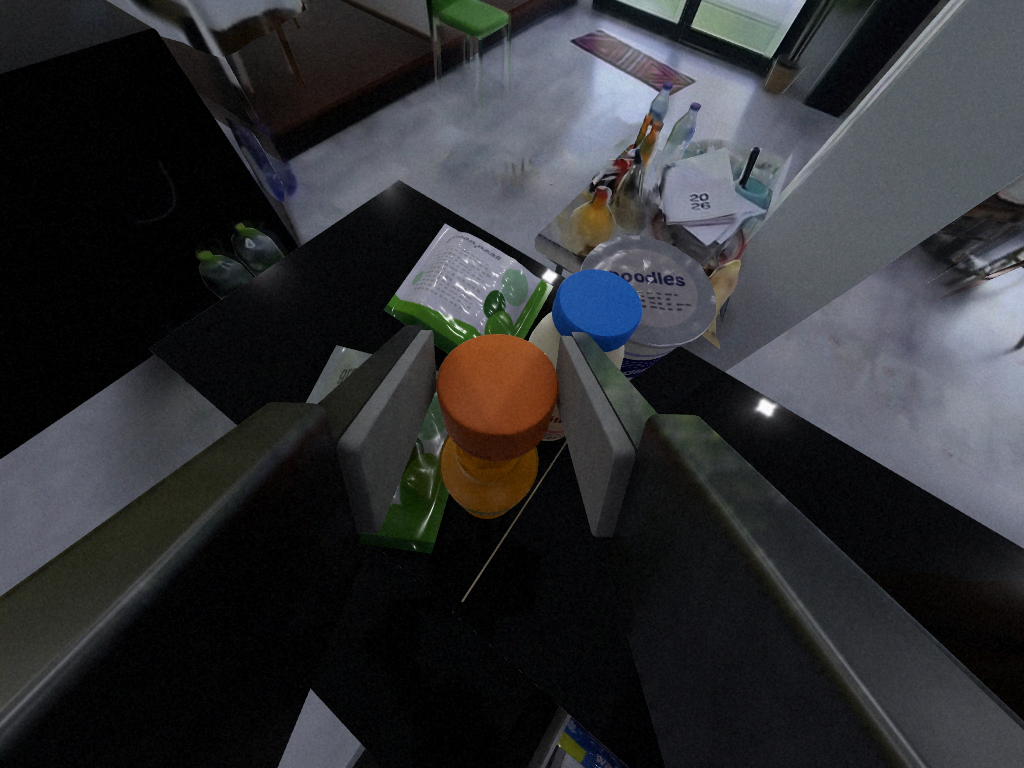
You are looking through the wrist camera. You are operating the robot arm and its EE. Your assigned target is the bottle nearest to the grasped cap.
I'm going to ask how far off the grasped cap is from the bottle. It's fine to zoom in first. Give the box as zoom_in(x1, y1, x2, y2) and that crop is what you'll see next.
zoom_in(380, 320, 590, 530)
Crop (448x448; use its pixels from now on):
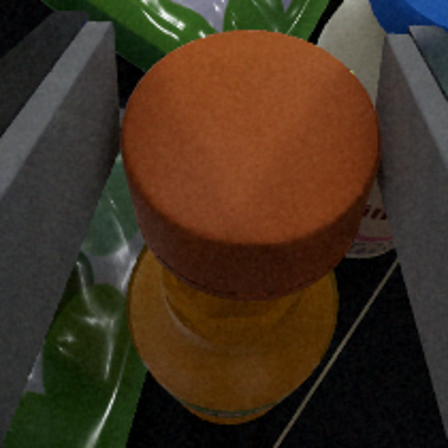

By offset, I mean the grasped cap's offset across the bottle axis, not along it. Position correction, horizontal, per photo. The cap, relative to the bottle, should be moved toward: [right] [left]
Left

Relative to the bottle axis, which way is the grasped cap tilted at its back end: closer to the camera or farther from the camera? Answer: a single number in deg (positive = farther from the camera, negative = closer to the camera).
7.8

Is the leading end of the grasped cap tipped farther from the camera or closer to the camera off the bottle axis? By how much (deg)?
7.8° closer
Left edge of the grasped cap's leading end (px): [135, 185]
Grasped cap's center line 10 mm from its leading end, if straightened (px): [252, 166]
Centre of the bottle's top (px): [235, 253]
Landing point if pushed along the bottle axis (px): [245, 242]
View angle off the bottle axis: 14.7°

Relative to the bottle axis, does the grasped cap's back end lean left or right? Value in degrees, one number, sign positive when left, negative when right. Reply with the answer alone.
1.2

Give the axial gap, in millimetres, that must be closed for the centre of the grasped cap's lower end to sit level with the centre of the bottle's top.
Can't tell exactly when looking along the axis: about 24 to 38 mm. A side view would settle it.
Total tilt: 7.9°
